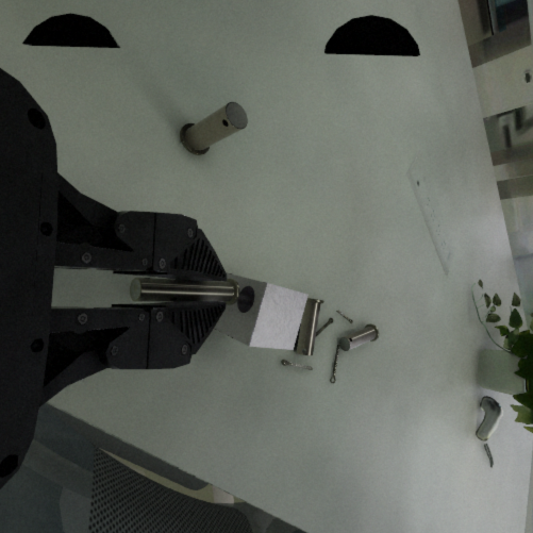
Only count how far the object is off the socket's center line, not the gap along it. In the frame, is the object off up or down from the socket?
up

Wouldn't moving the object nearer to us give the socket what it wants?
Yes

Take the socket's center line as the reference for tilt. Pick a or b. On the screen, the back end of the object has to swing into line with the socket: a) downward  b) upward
b

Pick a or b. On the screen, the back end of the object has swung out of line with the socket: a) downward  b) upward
a

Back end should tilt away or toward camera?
away

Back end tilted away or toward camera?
toward

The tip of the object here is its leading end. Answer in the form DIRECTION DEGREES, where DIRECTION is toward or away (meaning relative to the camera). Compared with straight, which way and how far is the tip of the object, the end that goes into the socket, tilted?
away 6
